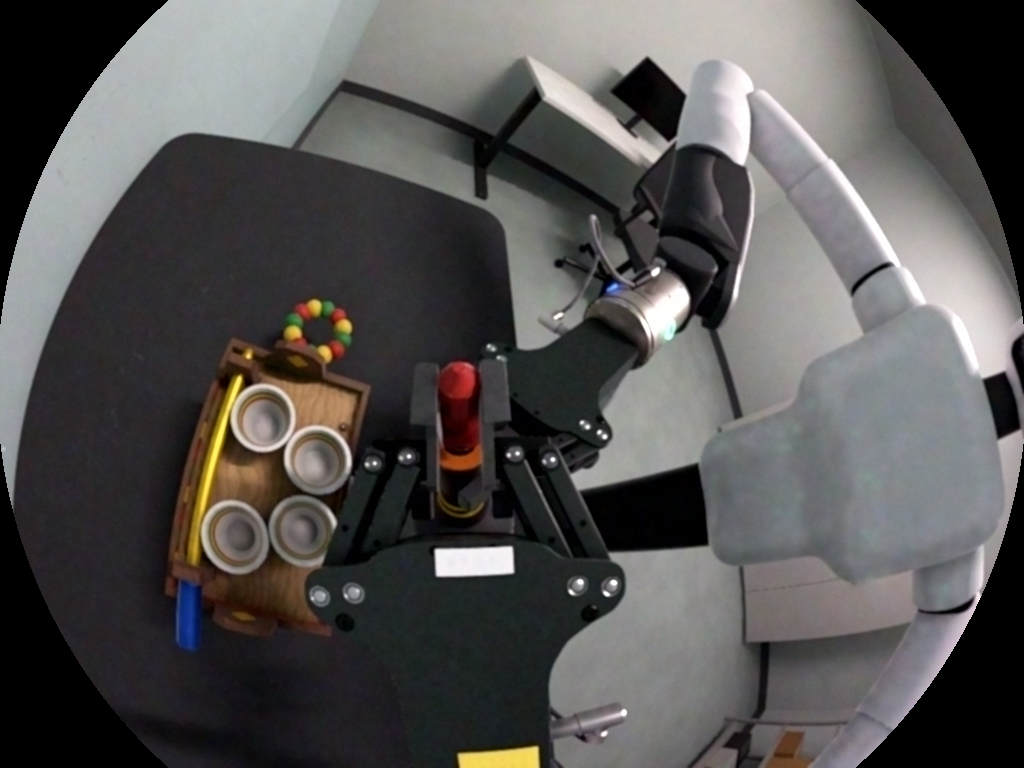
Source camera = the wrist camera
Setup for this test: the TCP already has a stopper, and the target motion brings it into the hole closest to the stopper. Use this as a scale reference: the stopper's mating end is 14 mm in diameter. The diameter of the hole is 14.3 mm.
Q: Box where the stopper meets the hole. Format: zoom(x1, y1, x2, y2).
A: zoom(350, 300, 560, 510)
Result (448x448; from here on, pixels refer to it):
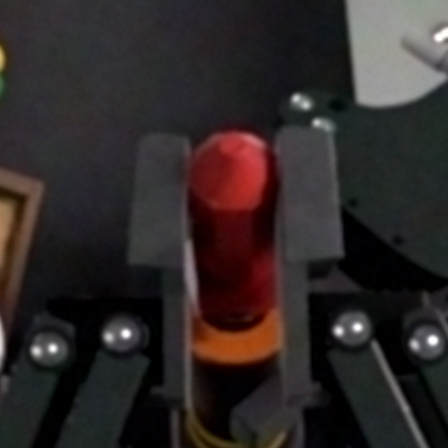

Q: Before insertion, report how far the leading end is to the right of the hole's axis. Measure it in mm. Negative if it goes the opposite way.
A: 0.7

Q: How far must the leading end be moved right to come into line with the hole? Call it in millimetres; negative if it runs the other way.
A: -0.7

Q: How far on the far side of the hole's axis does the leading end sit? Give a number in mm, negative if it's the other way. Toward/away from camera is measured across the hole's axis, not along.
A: -3.7

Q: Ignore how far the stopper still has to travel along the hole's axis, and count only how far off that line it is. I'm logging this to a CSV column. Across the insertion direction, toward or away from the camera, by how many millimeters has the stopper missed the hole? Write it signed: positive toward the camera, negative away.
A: 3.7

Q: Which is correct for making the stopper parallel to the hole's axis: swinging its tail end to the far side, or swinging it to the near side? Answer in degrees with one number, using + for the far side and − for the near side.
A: 7

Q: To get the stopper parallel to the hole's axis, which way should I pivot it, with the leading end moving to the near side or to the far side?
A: near side

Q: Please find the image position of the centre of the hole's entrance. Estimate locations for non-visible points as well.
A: [232, 300]

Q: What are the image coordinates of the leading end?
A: [235, 292]

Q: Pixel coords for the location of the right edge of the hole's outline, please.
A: [269, 298]

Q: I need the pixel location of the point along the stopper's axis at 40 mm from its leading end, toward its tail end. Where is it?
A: [233, 167]

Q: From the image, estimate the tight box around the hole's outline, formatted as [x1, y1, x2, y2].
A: [194, 269, 269, 332]

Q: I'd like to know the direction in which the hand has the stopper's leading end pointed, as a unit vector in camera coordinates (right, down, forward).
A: [-0.11, 0.57, 0.81]

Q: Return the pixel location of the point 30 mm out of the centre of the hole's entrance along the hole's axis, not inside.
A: [228, 204]

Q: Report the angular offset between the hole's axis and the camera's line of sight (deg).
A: 32°

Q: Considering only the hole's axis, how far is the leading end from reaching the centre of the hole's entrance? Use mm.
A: 8.3 mm

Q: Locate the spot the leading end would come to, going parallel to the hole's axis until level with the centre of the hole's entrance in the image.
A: [236, 315]
